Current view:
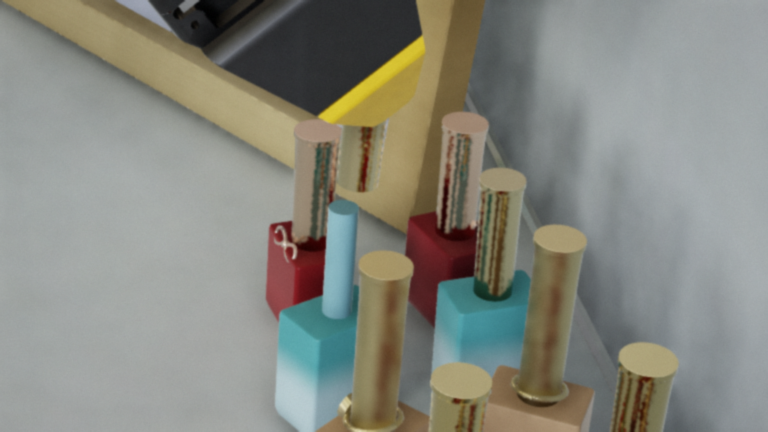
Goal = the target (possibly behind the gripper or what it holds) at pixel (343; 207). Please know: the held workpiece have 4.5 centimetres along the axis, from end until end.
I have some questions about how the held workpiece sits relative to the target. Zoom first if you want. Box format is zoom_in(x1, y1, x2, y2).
zoom_in(260, 80, 440, 260)
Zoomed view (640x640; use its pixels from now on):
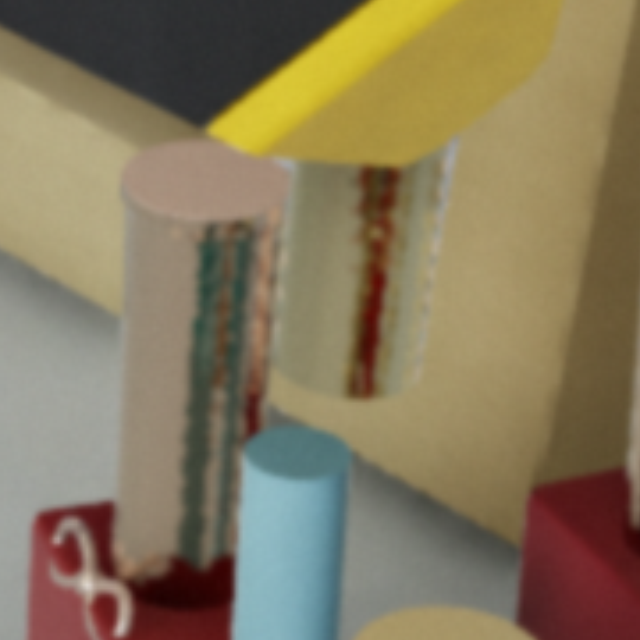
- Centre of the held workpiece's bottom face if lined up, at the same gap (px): (305, 346)
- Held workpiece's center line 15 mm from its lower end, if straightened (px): (357, 207)
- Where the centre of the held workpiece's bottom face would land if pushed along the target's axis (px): (338, 472)
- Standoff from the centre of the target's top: 10.5 mm
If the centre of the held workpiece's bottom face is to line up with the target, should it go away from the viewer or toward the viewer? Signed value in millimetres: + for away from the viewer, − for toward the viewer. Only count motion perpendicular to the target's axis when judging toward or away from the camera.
+2.8
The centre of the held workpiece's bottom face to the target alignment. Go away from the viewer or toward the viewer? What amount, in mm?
Away, 2.8 mm
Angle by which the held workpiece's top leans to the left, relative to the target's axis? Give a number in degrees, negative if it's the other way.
-2
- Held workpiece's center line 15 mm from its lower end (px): (364, 205)
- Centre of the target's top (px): (298, 453)
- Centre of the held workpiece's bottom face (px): (346, 364)
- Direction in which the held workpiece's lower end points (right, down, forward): [-0.11, 0.88, 0.47]
